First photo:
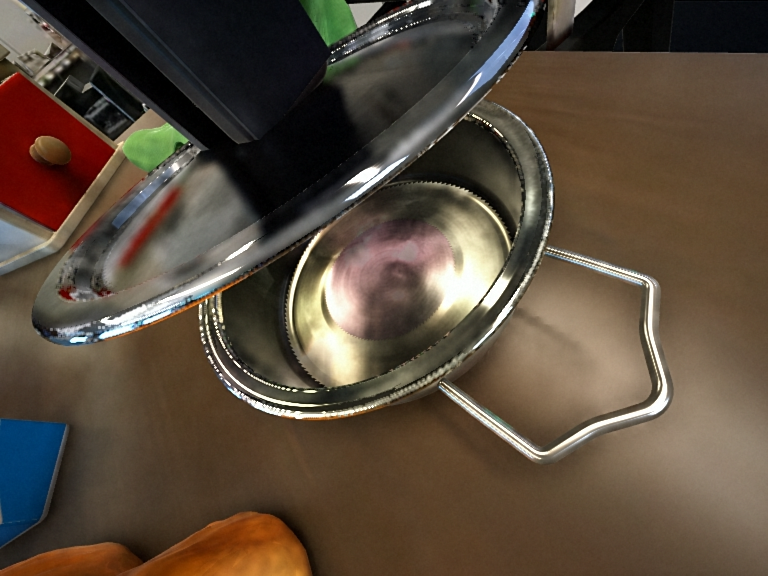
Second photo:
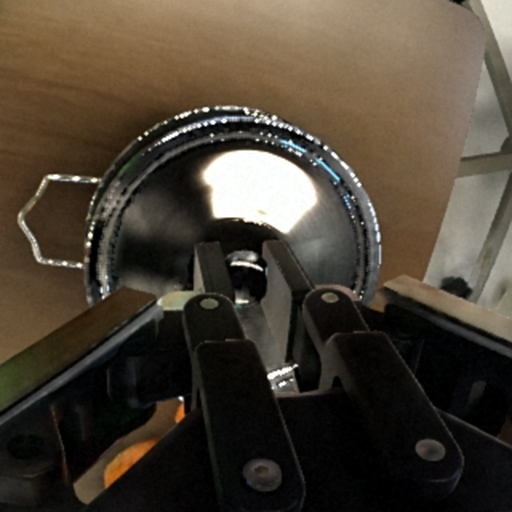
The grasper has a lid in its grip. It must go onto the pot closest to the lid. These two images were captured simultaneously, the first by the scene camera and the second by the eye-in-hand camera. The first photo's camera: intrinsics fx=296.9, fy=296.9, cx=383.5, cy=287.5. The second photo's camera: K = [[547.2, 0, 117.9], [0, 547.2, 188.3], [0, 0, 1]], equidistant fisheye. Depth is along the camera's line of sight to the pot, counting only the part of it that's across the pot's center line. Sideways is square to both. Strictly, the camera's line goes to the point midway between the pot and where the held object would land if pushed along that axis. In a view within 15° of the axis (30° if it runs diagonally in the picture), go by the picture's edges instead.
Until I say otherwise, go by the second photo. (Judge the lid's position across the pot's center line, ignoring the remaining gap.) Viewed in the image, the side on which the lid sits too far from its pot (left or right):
Left
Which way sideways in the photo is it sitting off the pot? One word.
left
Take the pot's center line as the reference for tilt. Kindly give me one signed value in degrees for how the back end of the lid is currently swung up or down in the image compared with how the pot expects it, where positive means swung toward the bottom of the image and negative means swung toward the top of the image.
-7°
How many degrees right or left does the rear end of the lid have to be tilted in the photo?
7° right.
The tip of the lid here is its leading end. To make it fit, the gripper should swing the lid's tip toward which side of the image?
Left
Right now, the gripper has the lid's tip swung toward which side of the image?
Right
